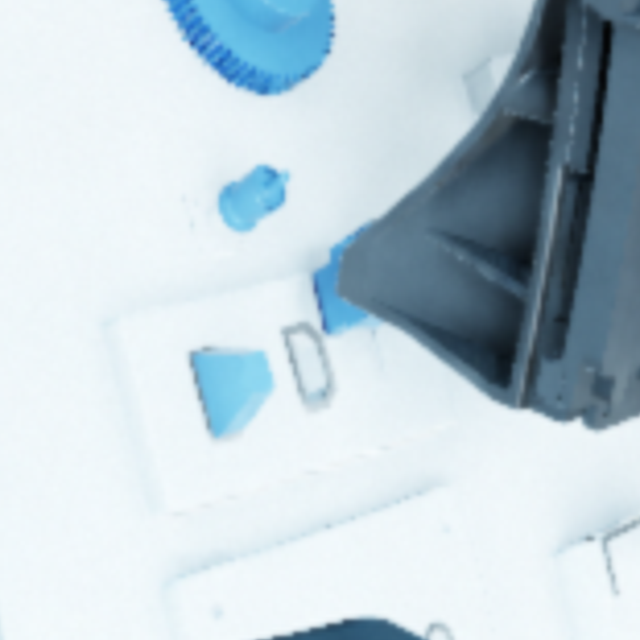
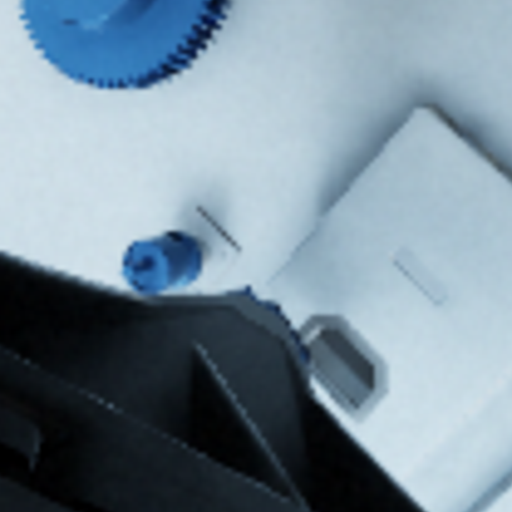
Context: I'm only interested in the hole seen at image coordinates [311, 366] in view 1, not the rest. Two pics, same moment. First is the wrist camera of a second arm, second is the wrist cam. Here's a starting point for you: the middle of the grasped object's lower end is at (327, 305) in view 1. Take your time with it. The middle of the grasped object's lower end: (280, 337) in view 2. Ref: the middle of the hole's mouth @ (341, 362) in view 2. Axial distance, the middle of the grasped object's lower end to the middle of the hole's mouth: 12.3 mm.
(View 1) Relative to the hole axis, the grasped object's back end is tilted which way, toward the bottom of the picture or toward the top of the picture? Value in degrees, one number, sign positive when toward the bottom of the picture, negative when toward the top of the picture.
-3
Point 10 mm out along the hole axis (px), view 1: (336, 353)
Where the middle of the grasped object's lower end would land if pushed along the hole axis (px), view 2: (302, 324)
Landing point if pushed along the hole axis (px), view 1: (297, 322)
